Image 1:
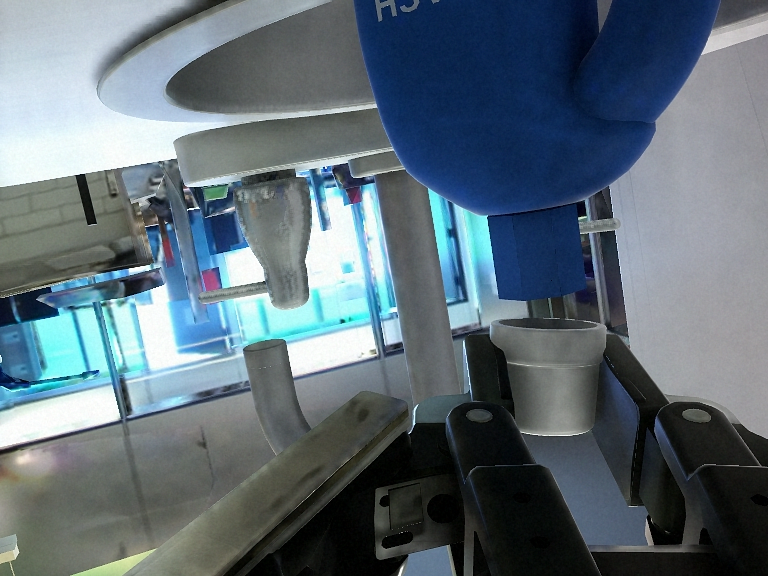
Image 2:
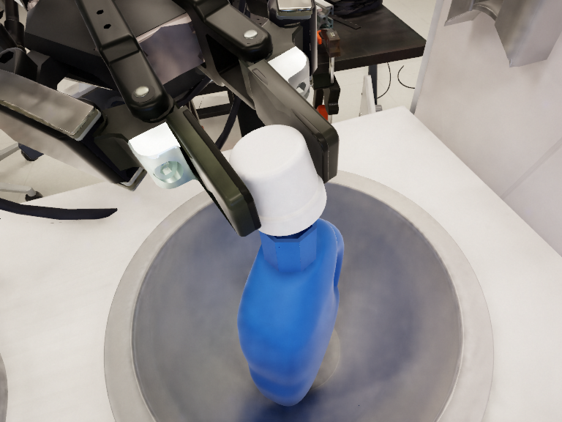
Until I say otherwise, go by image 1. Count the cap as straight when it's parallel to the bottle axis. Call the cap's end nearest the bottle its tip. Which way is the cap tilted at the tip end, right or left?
Right
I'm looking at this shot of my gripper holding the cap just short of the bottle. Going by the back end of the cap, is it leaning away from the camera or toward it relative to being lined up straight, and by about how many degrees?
Toward the camera, 6.8°
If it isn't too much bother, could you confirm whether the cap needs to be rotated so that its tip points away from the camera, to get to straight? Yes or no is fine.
No
